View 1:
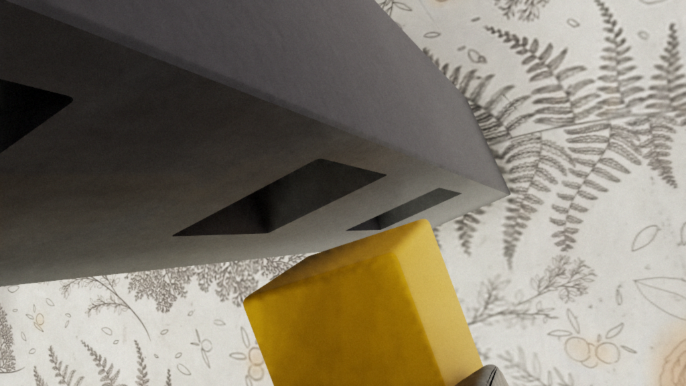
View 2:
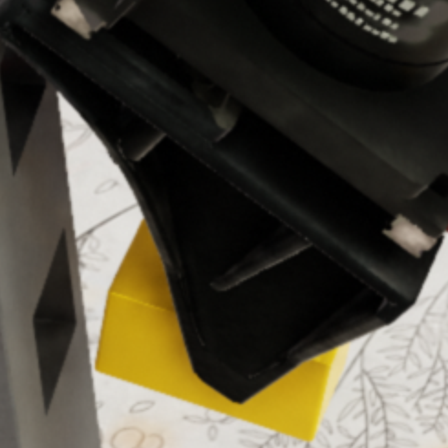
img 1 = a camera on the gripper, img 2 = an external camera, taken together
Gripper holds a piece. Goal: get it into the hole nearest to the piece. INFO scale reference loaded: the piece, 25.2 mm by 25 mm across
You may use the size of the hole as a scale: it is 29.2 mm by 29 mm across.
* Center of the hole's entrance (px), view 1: [288, 203]
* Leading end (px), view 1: [341, 254]
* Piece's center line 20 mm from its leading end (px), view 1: [385, 369]
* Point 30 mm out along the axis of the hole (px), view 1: [349, 370]
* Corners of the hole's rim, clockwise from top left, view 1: [170, 236], [319, 157], [387, 174], [267, 233]
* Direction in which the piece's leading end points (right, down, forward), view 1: [-0.35, -0.94, -0.02]
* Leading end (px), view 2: [118, 292]
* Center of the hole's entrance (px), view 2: [55, 321]
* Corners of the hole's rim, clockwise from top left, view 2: [64, 225], [76, 324], [45, 417], [32, 318]
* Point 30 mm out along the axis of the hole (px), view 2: [191, 334]
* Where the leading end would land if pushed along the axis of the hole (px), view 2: [61, 287]
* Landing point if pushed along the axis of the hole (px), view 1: [314, 184]
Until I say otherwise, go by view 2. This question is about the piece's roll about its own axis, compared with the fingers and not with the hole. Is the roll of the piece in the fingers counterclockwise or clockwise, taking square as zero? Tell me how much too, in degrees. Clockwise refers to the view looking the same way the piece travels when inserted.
Clockwise, 1°
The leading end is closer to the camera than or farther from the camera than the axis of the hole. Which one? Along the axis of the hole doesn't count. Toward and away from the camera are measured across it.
Farther
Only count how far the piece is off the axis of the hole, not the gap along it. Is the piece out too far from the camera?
Yes
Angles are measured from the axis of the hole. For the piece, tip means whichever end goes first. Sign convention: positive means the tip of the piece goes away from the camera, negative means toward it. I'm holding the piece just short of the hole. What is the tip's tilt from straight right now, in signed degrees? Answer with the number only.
-5
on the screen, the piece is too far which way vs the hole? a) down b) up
b
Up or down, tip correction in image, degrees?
Down 13°
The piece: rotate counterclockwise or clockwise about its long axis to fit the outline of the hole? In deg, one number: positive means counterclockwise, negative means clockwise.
1
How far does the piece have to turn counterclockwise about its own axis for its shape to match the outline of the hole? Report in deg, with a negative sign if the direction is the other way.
1
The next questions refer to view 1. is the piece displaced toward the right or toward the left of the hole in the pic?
toward the right
